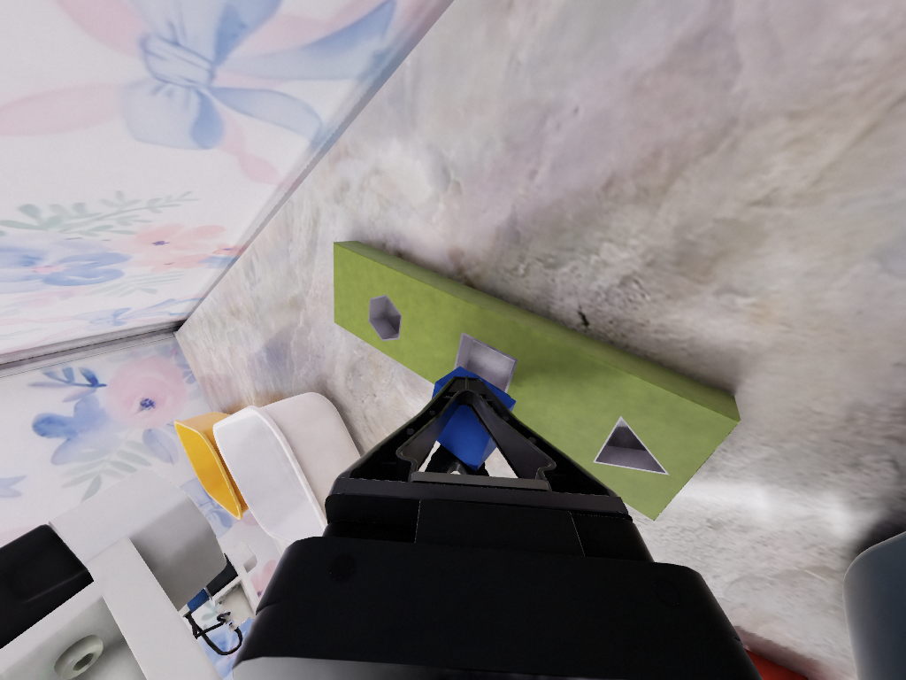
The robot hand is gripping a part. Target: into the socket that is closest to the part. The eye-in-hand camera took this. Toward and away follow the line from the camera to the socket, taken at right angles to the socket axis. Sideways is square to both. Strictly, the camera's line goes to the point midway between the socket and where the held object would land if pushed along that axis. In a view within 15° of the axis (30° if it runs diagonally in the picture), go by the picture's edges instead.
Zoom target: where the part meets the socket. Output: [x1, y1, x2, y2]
[410, 300, 590, 480]
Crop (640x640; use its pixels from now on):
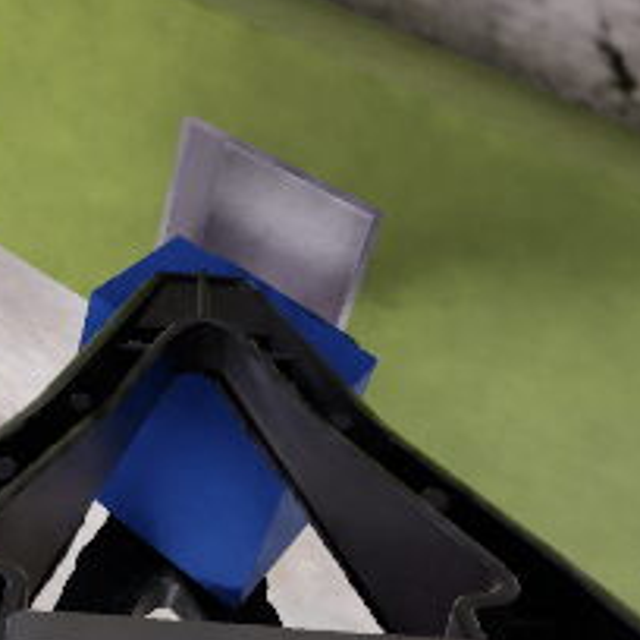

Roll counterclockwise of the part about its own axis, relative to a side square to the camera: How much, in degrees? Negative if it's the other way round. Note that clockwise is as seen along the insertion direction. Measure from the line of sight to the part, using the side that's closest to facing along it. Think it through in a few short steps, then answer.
Across its leading end, its midline runs from [186, 315] to [340, 418]
Square to the camera, that would run from [198, 294] to [325, 439]
So it's rolled about 21° counterclockwise
So: 21

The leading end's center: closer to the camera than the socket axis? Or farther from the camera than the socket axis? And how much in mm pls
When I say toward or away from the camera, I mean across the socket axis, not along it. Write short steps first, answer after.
Leading end at [260, 365], socket at [253, 254]
Gap along the axis ≈ 17.9 mm
Pushed straight in, it lands at [318, 311]
Its miss has a component of 13.2 px closer to the camera
Scale that way ≈ 4.95 px/mm
Offset = 13.2 / 4.95 = 2.7 mm
So: Closer, 2.7 mm

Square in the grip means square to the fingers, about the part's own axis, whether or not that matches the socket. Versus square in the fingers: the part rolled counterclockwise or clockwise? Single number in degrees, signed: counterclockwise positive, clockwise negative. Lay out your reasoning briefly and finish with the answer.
Across its leading end, its midline runs from [186, 315] to [340, 418]
Square in the fingers, that would run from [184, 325] to [343, 408]
So it's rolled about 8° clockwise
So: -8

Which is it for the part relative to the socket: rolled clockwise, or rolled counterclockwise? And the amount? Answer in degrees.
Clockwise, 3°

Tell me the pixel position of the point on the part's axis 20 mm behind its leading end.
[181, 437]

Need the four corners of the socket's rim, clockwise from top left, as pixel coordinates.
[190, 123], [373, 215], [316, 385], [153, 288]

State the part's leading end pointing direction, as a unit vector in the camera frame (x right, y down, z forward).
[0.59, -0.31, 0.75]

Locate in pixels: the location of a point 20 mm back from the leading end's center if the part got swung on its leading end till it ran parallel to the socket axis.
[183, 437]
